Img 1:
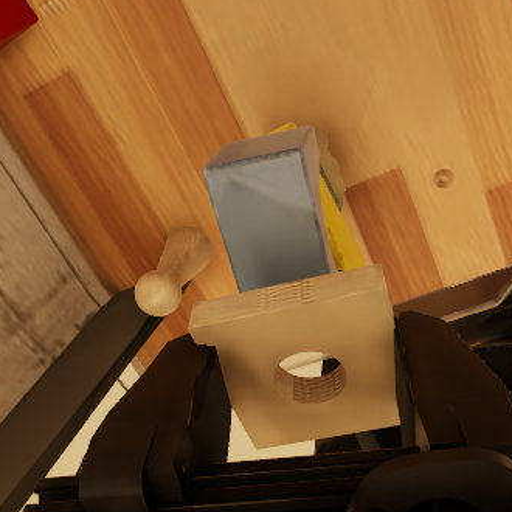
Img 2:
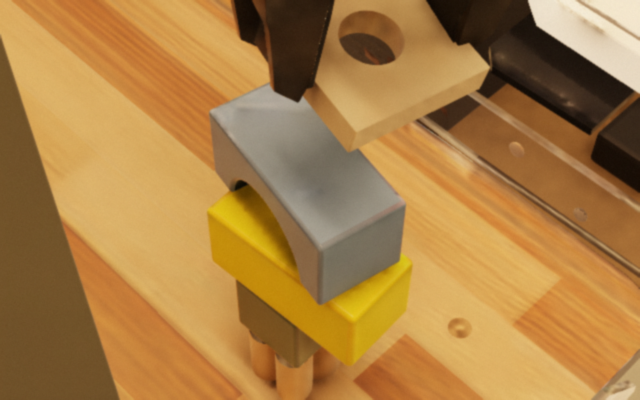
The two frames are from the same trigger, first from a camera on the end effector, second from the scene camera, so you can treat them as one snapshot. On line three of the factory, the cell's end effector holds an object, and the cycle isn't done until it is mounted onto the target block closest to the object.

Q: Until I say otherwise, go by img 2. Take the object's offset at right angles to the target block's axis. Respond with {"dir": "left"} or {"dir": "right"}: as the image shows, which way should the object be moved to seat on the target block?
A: {"dir": "left"}
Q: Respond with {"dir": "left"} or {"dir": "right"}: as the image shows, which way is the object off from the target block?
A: {"dir": "right"}
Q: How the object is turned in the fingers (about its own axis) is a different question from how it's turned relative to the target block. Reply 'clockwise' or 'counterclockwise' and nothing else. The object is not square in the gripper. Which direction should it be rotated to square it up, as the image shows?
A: clockwise
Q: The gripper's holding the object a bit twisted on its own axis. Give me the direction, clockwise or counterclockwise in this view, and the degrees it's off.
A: Counterclockwise, 10°
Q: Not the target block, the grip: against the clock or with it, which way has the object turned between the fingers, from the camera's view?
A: against
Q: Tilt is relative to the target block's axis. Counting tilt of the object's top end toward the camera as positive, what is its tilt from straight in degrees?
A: 6°
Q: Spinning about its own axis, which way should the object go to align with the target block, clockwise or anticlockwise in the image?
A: It should go clockwise.
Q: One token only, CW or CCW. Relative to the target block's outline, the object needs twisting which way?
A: CW
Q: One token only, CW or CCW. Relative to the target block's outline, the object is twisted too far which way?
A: CCW
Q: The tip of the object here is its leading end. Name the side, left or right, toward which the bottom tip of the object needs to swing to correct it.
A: right
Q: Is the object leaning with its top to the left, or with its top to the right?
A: Top to the right
